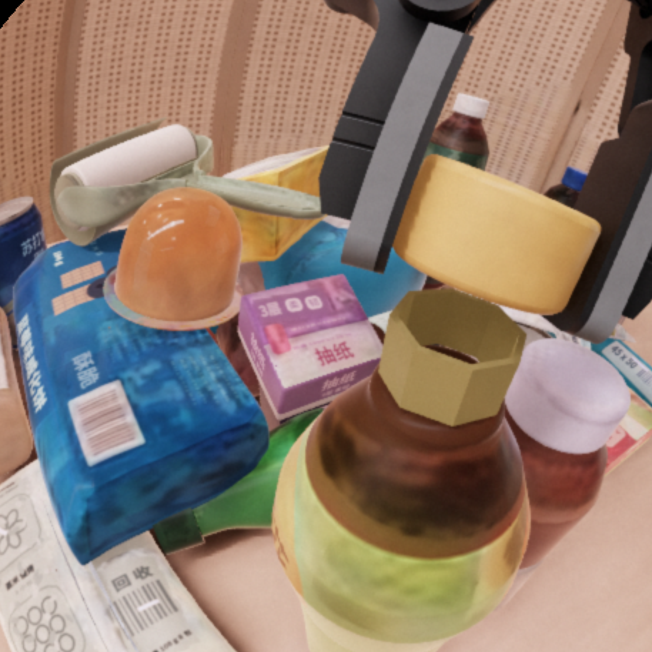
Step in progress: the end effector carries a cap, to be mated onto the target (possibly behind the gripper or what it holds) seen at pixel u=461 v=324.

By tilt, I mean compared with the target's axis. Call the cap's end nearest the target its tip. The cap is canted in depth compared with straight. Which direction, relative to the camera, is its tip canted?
Toward the camera
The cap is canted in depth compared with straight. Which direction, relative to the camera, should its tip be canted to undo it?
Away from the camera
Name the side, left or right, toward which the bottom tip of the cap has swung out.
left
